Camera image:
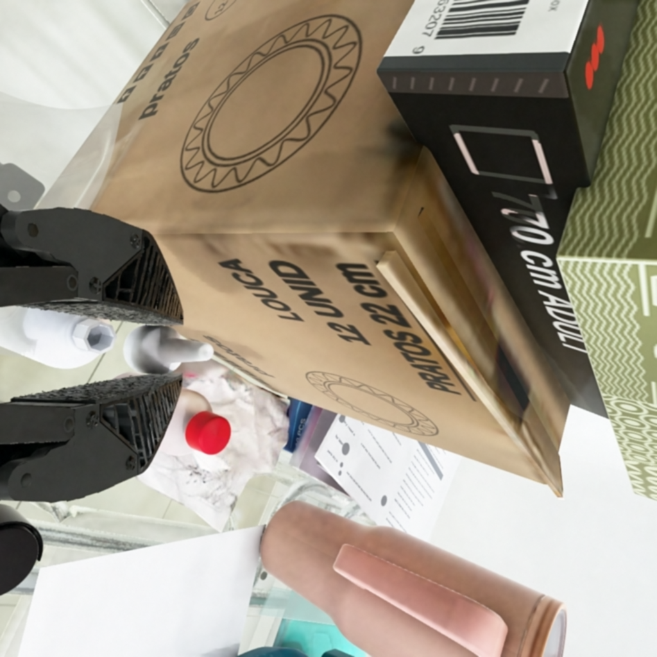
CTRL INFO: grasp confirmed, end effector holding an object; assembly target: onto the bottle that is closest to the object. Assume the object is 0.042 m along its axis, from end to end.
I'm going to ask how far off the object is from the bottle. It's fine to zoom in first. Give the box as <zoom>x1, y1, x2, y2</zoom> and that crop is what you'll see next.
<zoom>70, 250, 250, 430</zoom>
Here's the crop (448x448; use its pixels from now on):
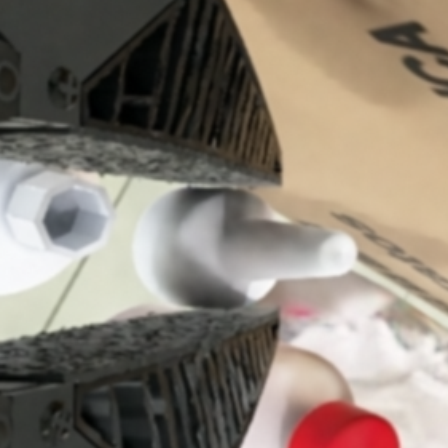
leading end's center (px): [188, 246]
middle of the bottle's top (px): [76, 218]
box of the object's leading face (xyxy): [129, 186, 243, 307]
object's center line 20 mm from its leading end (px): [255, 249]
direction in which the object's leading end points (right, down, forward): [-0.75, 0.01, 0.66]
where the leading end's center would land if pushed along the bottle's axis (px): [88, 219]
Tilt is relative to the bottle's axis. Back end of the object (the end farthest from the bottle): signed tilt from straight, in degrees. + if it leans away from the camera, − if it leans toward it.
-4°
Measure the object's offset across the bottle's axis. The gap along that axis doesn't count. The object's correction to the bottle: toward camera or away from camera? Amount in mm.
Toward camera, 2.2 mm.
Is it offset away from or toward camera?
Away
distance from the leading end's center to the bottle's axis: 2.2 mm
